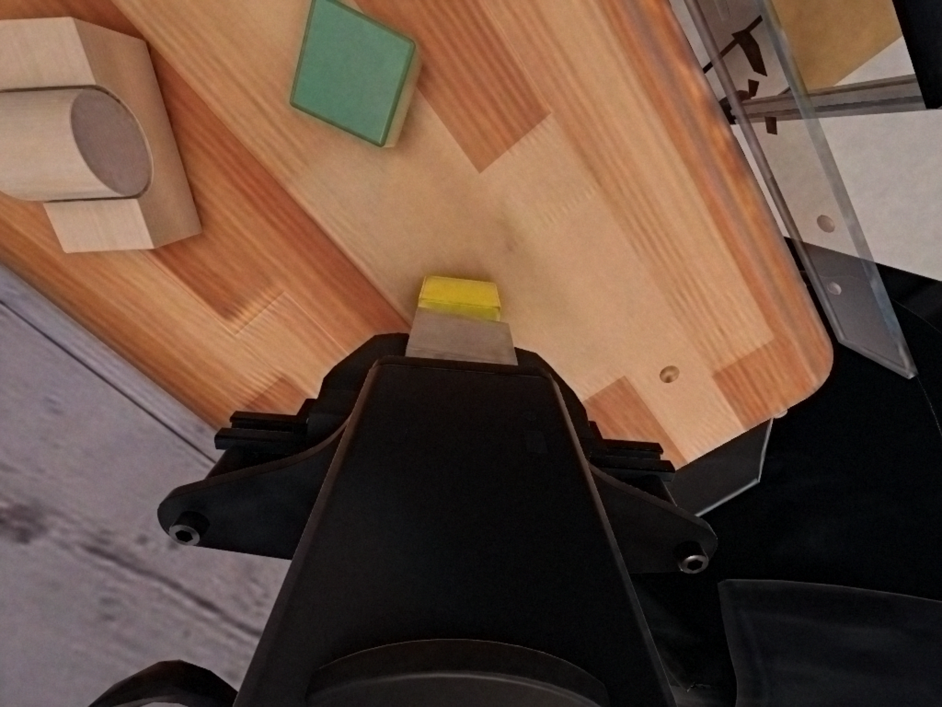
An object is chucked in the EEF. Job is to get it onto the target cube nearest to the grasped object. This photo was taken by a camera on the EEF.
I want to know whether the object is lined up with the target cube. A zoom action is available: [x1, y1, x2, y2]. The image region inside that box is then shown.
[390, 270, 550, 430]
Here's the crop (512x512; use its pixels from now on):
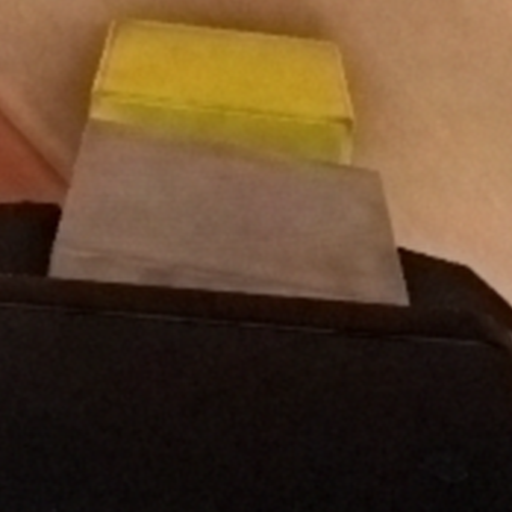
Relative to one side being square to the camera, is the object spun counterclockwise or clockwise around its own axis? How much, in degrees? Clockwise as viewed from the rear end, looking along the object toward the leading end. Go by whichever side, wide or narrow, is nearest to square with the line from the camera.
8 degrees clockwise
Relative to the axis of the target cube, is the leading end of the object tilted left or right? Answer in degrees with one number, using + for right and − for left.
0
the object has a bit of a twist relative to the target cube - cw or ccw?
cw
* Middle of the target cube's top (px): [210, 225]
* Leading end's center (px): [209, 267]
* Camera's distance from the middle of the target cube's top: 15.5 cm
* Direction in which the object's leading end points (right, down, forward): [-0.01, -0.46, 0.89]
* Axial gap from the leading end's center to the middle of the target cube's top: 11.7 mm
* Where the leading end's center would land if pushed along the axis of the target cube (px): [211, 222]
